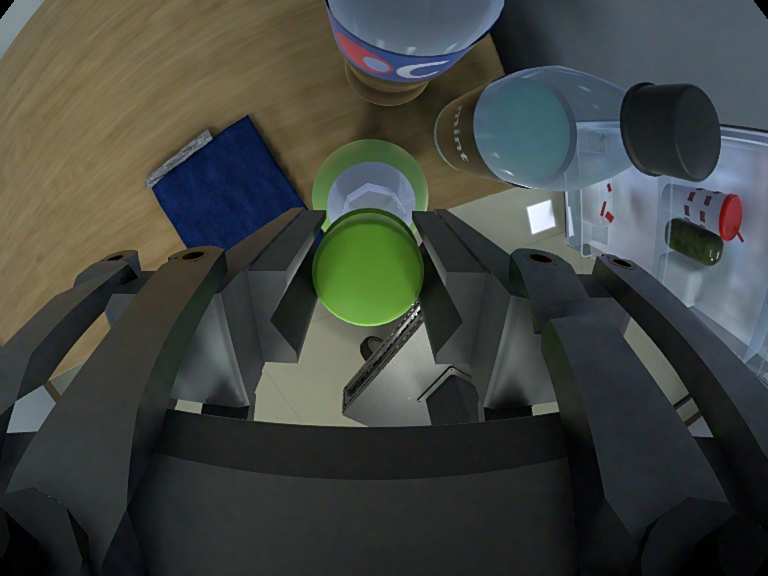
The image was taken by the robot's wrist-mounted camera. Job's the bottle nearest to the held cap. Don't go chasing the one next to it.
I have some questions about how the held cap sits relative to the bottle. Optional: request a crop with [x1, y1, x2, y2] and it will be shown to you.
[270, 180, 460, 370]
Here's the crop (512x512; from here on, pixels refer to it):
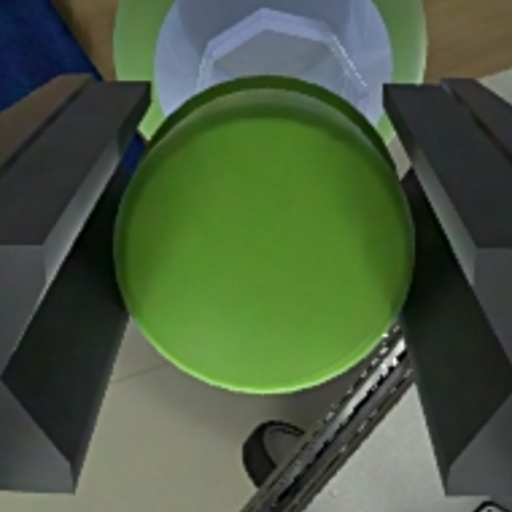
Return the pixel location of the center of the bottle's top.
[279, 109]
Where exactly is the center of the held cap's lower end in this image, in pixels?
[266, 210]
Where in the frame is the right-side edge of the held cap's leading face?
[401, 208]
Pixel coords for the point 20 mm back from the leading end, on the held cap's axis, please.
[264, 251]
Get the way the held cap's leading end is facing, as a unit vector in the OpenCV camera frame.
[-0.03, -0.29, 0.96]
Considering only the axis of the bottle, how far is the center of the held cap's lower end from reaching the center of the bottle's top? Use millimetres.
Unclear when looking along the axis: roughly 13 to 27 mm. A side view would settle it.
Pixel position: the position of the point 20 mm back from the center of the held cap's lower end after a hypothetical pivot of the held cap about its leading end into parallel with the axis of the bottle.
[269, 273]
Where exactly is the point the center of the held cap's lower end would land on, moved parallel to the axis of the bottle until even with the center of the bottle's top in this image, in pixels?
[264, 157]
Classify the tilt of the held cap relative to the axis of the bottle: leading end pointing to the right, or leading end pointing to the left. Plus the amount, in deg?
right, 1°
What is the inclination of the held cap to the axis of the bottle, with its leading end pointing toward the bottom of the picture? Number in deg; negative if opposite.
7
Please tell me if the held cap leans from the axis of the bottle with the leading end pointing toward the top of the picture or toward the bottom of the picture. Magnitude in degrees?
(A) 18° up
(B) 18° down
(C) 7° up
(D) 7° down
D
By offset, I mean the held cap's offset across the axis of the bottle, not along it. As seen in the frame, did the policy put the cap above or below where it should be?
Below
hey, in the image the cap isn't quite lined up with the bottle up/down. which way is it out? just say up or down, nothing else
down
